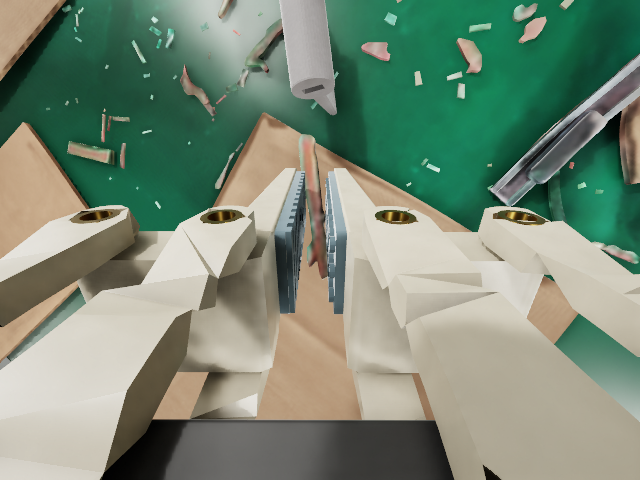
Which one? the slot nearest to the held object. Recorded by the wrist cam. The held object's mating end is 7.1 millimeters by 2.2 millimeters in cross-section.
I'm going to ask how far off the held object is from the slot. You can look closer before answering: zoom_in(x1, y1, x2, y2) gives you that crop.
zoom_in(220, 30, 390, 200)
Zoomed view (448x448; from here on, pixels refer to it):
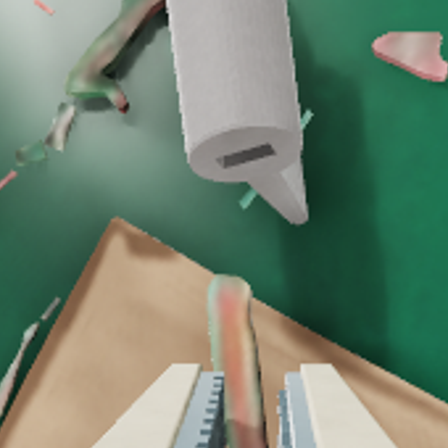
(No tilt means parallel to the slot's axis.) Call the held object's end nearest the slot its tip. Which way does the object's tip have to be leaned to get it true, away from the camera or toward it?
Toward
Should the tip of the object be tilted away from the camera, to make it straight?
No
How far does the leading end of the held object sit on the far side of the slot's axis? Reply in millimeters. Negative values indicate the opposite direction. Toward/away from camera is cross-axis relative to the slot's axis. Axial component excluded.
-1.5
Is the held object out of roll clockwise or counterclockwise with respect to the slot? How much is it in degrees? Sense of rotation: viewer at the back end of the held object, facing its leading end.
9 degrees clockwise
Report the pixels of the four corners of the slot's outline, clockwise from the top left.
[214, 158], [269, 143], [276, 153], [223, 169]
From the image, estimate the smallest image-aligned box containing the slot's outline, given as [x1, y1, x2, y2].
[214, 143, 276, 169]
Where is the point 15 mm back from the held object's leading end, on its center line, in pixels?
[236, 366]
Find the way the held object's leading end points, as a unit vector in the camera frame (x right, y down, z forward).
[-0.12, -0.97, 0.20]
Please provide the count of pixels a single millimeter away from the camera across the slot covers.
3.1
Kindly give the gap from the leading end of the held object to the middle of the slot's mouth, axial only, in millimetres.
17.8
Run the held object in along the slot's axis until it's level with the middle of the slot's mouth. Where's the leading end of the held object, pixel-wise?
[209, 156]
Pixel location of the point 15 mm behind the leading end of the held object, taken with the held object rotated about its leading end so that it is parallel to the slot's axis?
[238, 374]
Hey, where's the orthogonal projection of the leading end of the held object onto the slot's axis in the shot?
[260, 274]
